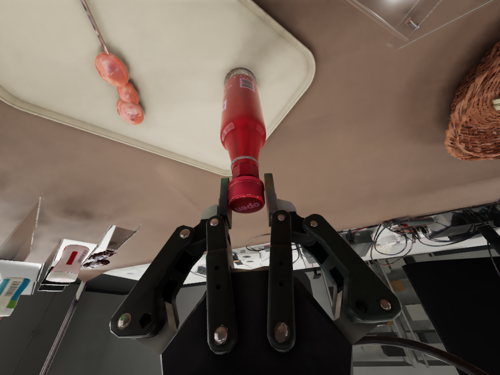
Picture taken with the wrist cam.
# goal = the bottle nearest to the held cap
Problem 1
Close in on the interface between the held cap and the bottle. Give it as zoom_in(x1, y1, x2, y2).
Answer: zoom_in(200, 120, 300, 220)
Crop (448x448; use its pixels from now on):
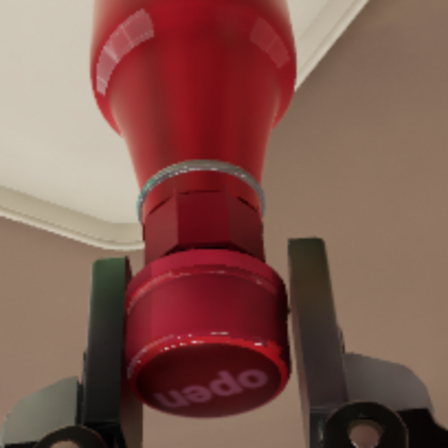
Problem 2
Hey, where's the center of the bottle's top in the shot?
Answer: (205, 281)
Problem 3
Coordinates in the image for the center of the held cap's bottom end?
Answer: (206, 300)
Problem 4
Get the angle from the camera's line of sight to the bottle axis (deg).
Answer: 52 degrees
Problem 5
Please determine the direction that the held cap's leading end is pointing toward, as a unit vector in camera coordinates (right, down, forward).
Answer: [-0.04, -0.80, 0.59]
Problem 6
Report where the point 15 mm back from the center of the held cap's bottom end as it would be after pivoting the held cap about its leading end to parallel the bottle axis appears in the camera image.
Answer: (210, 371)
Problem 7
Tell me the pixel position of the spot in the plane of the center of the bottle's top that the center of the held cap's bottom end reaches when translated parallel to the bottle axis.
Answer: (204, 270)
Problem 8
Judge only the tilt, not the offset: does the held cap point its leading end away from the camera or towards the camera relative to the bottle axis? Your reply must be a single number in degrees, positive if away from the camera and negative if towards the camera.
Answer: 0
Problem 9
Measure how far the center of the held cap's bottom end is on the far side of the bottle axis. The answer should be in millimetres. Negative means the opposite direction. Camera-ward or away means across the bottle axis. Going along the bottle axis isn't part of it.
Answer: -3.3
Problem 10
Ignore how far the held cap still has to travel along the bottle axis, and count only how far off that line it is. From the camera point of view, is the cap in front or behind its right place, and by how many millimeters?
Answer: In front, 3.3 mm
